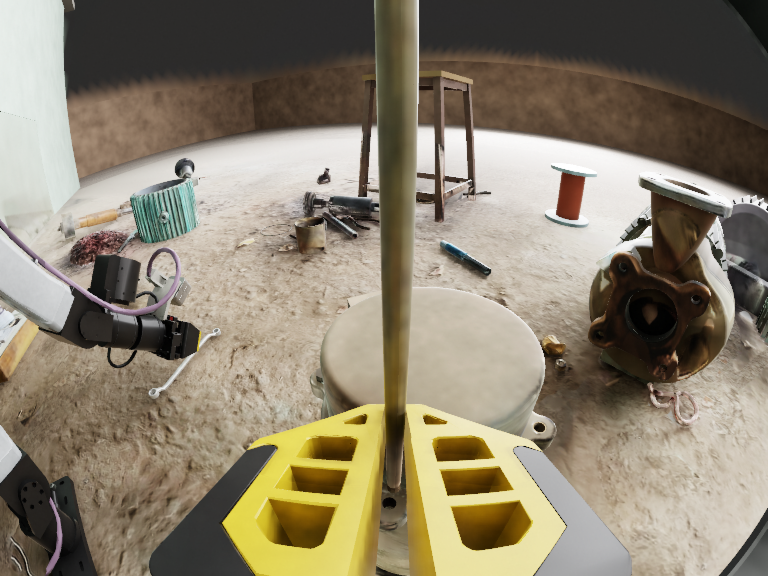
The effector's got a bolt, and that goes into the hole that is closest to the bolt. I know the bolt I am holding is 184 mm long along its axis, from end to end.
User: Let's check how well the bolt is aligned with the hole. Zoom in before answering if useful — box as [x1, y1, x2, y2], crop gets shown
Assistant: [360, 440, 460, 540]
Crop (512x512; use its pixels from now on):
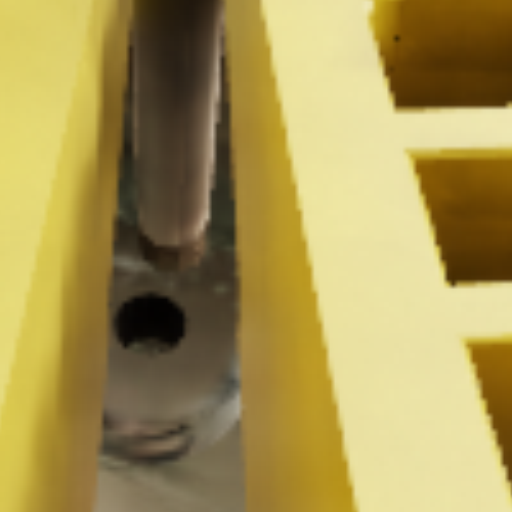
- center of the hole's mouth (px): (149, 324)

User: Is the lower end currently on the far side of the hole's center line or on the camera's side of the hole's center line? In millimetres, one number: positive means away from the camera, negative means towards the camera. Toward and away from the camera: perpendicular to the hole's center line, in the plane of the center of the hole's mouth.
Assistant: 3.6

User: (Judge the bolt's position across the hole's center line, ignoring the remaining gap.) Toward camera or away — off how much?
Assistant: 3.6 mm away from the camera.
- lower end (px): (172, 245)

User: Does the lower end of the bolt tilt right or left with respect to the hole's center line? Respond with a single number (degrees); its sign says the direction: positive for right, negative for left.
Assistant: 0
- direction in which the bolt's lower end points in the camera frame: [0.02, 0.78, 0.62]
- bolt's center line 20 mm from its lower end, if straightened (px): (173, 123)
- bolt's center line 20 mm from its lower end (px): (174, 159)

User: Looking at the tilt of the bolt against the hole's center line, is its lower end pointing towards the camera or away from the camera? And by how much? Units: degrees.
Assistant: 8° away

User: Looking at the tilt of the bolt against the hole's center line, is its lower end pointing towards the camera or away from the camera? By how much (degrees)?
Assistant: 8° away
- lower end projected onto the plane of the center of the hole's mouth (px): (171, 287)
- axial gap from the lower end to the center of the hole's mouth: 8.2 mm
